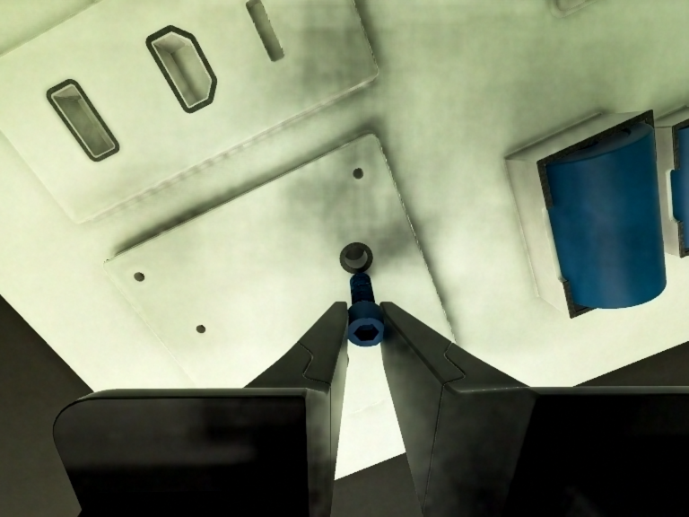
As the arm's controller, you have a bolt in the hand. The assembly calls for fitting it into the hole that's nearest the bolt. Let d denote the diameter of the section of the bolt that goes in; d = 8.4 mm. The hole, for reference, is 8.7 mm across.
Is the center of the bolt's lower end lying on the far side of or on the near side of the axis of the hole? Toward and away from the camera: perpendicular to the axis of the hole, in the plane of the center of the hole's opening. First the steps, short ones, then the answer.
Leading end at (360, 280), hole at (356, 258)
Gap along the axis ≈ 2.1 mm
Pushed straight in, it lands at (359, 278)
Its miss has a component of 20.2 px to the far side
Scale that way ≈ 2.35 px/mm
Offset = 20.2 / 2.35 = 8.6 mm
Answer: Far side

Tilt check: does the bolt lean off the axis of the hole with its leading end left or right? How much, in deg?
6 degrees right

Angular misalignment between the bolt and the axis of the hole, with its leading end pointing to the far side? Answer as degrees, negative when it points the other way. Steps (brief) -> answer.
Leading end at (360, 280)
20 mm back along its center line: (363, 314)
If it were straight, that would be at (367, 305)
The difference has a component of 7.9 px to the far side
At about 2.62 px/mm, that's 7.9 / 2.62 = 3.0 mm
Its rear end leans asin(3.0 / 20) = 9° that way, so its leading end points to the near side
Answer: -9

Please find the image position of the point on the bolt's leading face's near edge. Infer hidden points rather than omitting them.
(357, 272)

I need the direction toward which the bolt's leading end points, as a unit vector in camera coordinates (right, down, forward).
[-0.02, -0.50, 0.87]

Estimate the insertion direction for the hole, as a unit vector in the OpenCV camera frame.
[-0.08, -0.34, 0.94]
